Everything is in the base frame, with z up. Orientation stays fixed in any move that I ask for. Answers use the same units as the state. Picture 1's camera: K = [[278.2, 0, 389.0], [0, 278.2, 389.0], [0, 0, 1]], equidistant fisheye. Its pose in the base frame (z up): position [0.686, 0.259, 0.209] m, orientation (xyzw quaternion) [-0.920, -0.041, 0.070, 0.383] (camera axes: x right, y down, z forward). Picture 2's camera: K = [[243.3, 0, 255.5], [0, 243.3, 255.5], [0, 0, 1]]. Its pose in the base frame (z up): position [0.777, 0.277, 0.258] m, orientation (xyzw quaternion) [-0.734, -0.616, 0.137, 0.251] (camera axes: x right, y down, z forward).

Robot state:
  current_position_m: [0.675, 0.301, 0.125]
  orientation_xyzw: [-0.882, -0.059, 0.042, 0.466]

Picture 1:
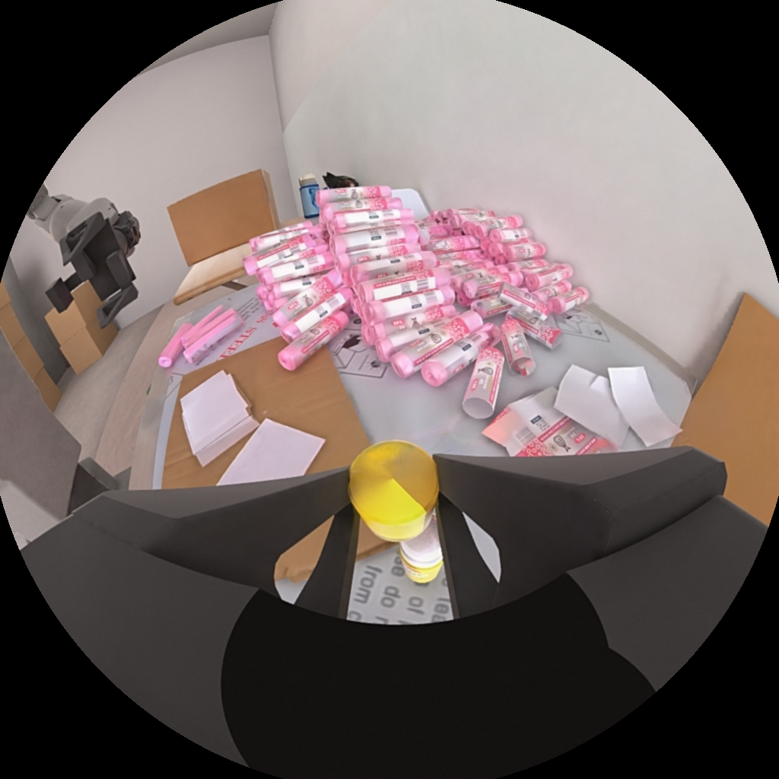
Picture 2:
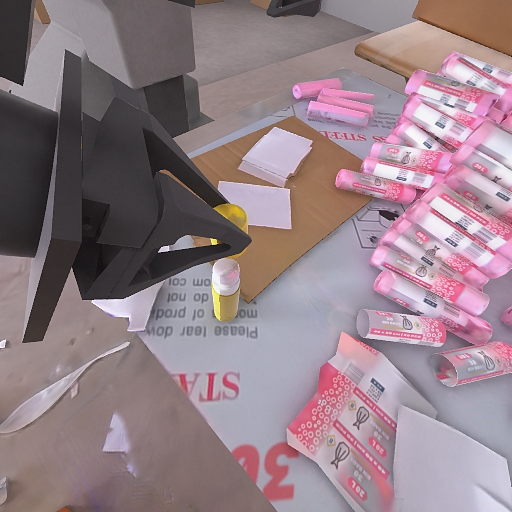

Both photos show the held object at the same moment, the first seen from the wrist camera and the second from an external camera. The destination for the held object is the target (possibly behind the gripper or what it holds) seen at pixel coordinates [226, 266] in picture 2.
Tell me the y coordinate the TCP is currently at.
0.301 m
